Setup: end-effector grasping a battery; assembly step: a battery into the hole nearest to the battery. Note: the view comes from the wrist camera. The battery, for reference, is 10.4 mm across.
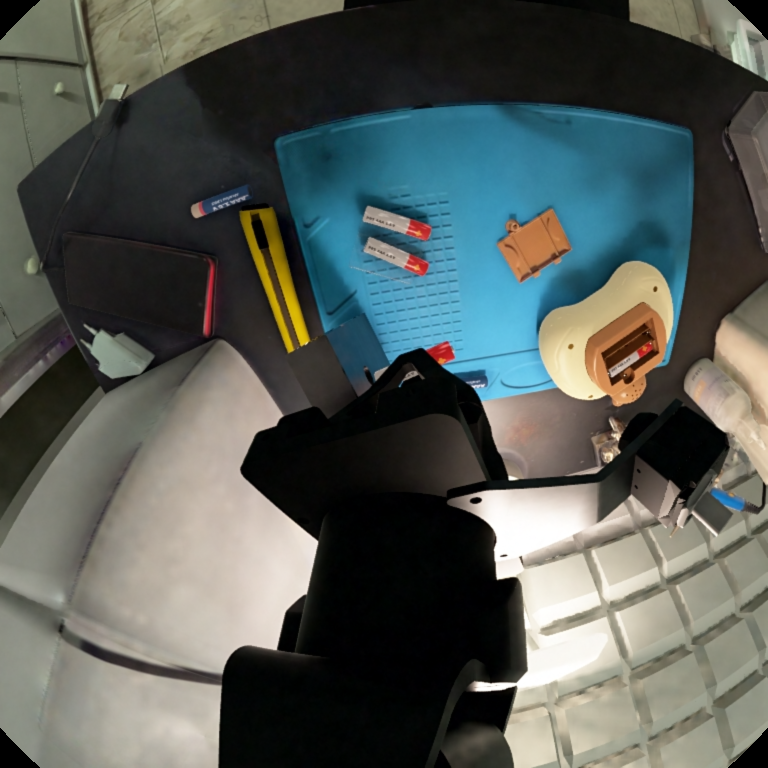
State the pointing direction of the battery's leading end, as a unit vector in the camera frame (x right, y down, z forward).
[-0.90, 0.39, 0.22]

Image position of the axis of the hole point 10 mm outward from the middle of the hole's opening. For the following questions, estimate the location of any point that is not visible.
(385, 368)

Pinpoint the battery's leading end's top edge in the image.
(374, 372)

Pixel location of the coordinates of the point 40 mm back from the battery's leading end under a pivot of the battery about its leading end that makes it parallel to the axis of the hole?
(446, 351)

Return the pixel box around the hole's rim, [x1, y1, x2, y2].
[363, 365, 373, 385]

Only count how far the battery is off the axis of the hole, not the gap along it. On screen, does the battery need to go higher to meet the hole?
Yes

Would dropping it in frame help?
No

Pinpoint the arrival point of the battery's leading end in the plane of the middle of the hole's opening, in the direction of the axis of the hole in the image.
(373, 383)

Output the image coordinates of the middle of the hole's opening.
(368, 375)

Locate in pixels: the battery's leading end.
(378, 381)

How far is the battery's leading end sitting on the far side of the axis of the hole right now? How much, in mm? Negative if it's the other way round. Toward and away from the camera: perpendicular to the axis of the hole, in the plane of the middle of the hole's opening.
2
